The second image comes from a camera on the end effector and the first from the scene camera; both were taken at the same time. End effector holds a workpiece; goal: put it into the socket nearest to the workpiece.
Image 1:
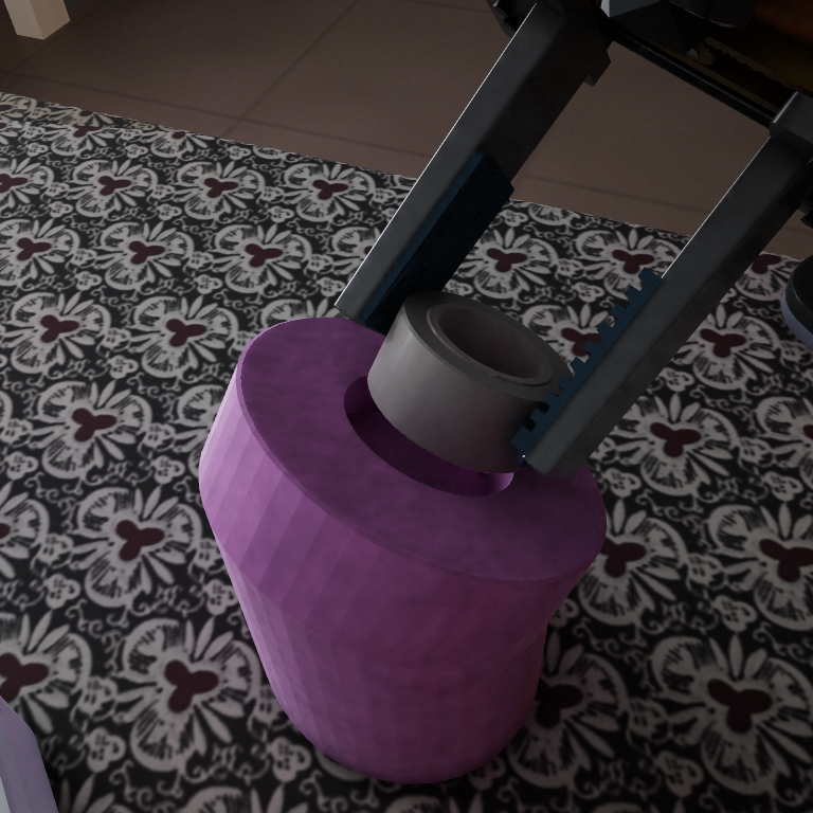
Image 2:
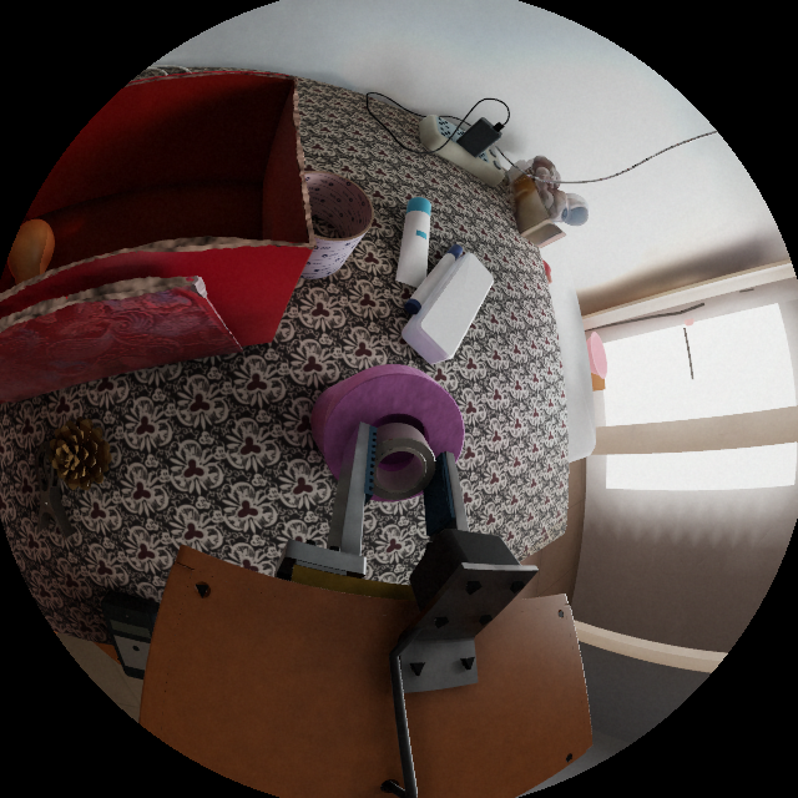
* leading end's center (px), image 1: (451,413)
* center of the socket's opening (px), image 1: (430,431)
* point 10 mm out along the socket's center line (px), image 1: (451,394)
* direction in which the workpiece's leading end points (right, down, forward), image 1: [-0.41, 0.78, 0.47]
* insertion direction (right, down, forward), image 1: [-0.41, 0.77, 0.48]
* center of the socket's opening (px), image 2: (396,445)
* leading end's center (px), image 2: (393,453)
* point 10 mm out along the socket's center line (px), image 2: (399,453)
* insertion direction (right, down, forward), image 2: [-0.18, -0.32, 0.93]
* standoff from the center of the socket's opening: 0.46 cm
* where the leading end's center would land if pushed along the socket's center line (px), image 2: (392,450)
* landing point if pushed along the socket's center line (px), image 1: (442,429)
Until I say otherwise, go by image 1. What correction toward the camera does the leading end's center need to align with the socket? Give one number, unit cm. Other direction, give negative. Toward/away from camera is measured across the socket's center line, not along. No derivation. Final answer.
0.32
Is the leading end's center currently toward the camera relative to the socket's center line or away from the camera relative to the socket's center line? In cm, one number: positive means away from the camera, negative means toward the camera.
0.32
